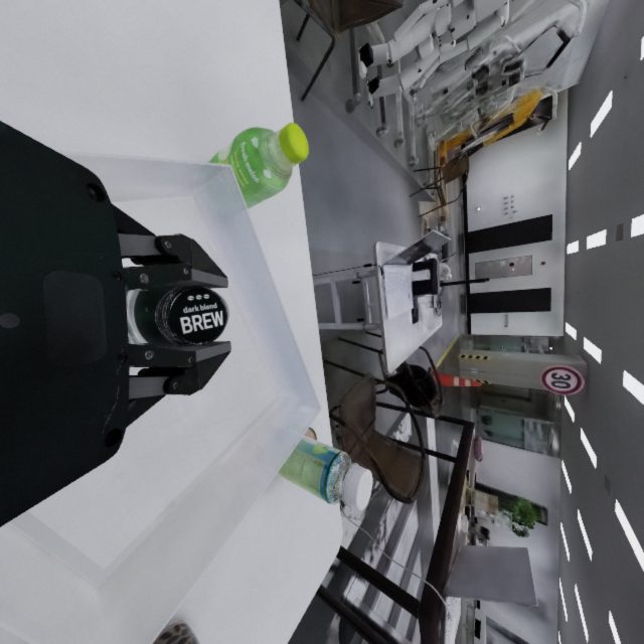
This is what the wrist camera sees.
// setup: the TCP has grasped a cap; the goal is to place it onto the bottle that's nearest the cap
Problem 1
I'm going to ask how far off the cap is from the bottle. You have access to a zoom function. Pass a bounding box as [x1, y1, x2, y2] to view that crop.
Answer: [60, 210, 240, 390]
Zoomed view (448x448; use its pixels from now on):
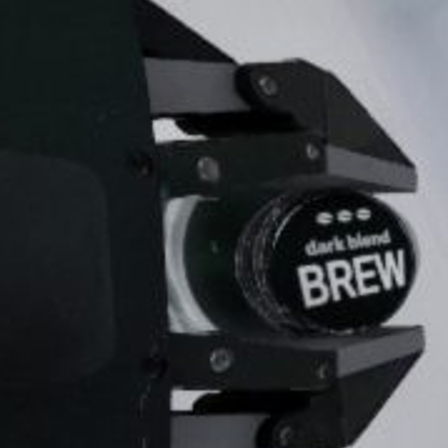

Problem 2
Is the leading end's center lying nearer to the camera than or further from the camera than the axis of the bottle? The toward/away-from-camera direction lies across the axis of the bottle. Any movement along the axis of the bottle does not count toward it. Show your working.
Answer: Leading end at (316, 262), bottle at (366, 254)
Gap along the axis ≈ 3.0 mm
Pushed straight on, it lands at (311, 263)
Its miss has a component of 55.4 px nearer to the camera
Scale that way ≈ 3.69 px/mm
Offset = 55.4 / 3.69 = 15.0 mm
Answer: nearer

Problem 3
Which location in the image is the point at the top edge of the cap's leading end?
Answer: (308, 191)

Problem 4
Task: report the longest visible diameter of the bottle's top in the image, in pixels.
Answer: 119

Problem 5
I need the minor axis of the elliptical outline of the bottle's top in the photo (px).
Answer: 113

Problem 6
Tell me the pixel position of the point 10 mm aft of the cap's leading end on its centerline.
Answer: (334, 262)

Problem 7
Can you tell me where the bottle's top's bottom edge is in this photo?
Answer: (372, 312)

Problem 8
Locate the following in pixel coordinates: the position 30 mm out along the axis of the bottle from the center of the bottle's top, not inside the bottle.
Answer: (424, 250)

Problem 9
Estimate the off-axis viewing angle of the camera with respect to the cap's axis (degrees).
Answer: 24

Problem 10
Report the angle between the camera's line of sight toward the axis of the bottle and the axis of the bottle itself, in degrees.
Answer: 26

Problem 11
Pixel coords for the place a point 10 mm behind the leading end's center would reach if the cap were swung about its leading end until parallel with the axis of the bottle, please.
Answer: (333, 261)
